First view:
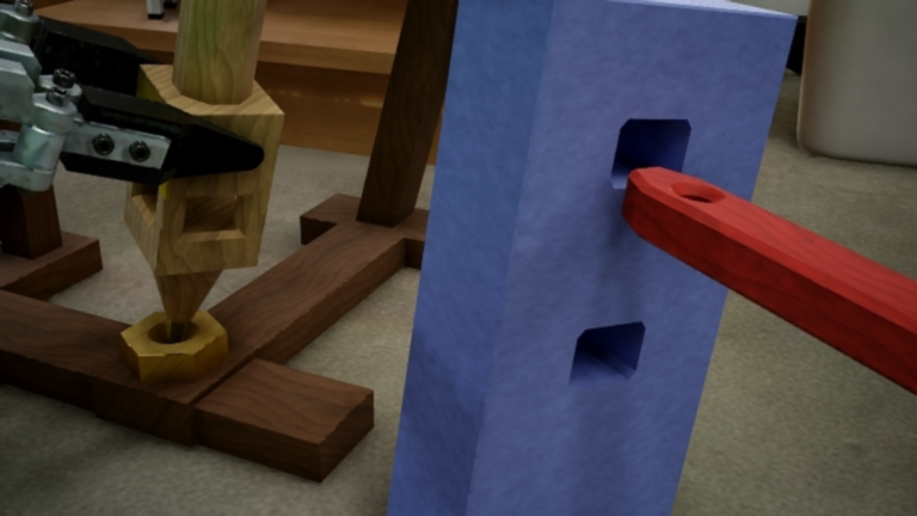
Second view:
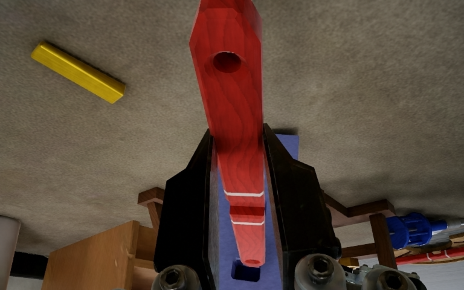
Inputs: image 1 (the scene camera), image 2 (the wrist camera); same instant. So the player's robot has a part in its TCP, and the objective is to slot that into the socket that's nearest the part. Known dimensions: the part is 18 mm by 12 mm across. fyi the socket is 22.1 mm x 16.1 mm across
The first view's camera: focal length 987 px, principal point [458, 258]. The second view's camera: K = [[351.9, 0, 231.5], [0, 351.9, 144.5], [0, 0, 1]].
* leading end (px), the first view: [637, 190]
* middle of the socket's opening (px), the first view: [651, 153]
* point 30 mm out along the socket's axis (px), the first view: [752, 194]
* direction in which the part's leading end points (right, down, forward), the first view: [-0.54, -0.40, 0.74]
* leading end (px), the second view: [253, 259]
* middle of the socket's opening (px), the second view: [245, 269]
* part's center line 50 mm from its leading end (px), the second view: [251, 239]
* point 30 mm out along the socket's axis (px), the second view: [243, 261]
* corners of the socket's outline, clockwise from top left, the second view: [233, 257], [261, 260], [259, 282], [230, 278]
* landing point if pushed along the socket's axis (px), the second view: [253, 260]
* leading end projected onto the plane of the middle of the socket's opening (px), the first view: [627, 186]
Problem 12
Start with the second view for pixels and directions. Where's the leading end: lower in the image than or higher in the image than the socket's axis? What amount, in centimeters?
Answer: higher, 0.68 cm
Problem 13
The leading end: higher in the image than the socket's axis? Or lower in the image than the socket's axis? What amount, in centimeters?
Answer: higher, 0.68 cm
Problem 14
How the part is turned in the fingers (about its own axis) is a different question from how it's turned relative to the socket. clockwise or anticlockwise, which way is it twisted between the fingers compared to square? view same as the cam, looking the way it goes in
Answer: clockwise
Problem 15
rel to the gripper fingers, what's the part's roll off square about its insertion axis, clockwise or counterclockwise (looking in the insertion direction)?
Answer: clockwise
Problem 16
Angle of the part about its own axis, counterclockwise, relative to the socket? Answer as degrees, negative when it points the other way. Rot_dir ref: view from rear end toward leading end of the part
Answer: 3
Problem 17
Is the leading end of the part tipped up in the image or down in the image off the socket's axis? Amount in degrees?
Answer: down, 3 degrees
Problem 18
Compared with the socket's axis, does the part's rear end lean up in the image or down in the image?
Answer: up
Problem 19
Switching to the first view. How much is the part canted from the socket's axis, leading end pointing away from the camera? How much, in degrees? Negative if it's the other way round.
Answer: -1
